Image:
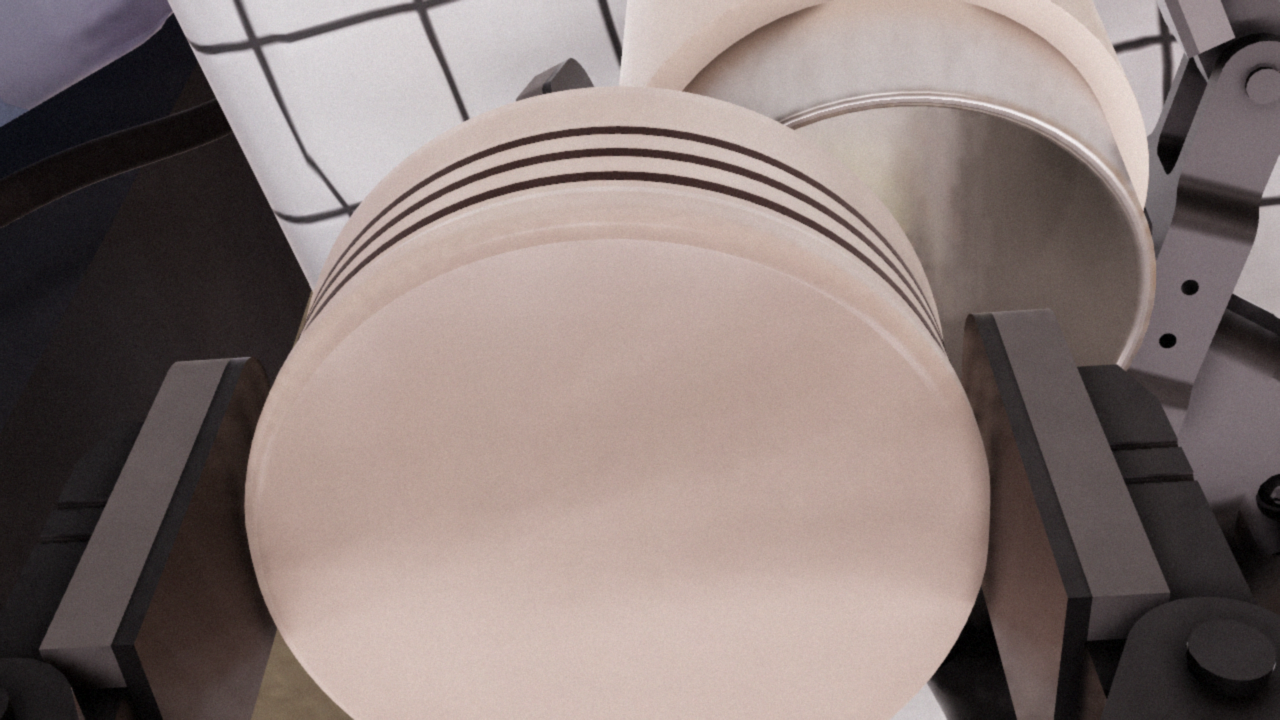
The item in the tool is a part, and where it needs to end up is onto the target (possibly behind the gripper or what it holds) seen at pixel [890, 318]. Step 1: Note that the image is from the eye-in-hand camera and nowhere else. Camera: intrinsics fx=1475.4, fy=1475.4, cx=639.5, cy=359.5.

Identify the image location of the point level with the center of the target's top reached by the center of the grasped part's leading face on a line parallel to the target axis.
(628, 306)

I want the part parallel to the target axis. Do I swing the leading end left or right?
Right

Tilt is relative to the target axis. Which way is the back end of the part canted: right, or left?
It's canted right.

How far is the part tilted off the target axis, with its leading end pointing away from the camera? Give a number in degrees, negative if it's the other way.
10

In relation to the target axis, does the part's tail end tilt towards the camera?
Yes

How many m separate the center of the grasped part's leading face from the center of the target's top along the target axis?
0.0132 m

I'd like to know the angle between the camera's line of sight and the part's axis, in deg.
32°

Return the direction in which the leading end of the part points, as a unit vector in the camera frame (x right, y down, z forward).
[0.01, -0.51, 0.86]

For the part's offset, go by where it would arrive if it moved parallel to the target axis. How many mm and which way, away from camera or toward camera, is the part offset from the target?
3.4 mm toward the camera.

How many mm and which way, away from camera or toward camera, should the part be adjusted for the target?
3.4 mm away from the camera.

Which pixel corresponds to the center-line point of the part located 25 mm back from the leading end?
(618, 541)
